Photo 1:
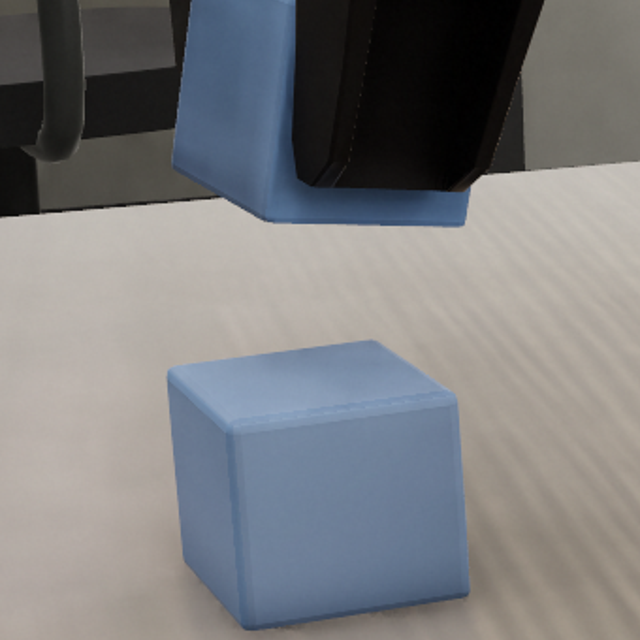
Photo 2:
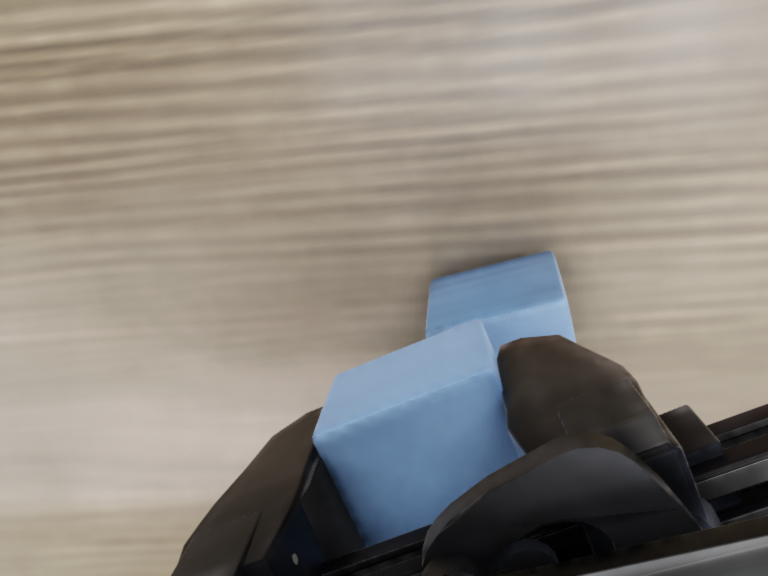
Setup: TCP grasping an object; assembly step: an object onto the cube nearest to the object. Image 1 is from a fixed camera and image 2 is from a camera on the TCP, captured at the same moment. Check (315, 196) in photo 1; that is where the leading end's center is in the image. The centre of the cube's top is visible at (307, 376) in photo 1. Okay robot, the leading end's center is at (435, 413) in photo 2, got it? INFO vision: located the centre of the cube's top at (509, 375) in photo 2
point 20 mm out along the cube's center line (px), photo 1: (298, 217)
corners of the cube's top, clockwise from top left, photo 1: (162, 364), (379, 335), (459, 390), (226, 423)
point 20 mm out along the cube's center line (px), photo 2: (517, 431)
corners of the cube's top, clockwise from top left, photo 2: (423, 330), (567, 298), (593, 419), (457, 445)
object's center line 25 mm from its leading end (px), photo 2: (434, 477)
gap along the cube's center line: 19.4 mm
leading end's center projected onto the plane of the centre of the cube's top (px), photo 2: (436, 362)
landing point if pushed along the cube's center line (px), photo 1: (323, 344)
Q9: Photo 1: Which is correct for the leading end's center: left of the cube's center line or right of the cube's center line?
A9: right
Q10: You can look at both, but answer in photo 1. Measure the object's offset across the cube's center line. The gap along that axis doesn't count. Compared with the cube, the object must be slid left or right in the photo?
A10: Left
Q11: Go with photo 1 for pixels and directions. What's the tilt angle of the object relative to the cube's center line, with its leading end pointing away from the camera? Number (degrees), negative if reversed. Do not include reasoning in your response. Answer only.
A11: 0
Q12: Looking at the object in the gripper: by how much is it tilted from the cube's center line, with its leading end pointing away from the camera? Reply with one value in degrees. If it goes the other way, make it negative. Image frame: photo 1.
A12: 0
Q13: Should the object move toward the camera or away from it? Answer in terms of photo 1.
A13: toward
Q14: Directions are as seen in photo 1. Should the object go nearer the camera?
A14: Yes
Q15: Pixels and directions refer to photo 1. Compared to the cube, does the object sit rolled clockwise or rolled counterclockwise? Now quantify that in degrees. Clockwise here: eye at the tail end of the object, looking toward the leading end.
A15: counterclockwise, 9°
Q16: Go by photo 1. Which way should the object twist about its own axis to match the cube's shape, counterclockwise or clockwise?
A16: clockwise
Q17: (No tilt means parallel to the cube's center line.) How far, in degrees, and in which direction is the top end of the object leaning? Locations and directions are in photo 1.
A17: 11° to the right
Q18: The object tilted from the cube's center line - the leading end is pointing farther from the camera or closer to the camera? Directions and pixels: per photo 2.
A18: farther
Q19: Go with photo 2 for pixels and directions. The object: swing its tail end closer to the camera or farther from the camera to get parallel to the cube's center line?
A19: farther
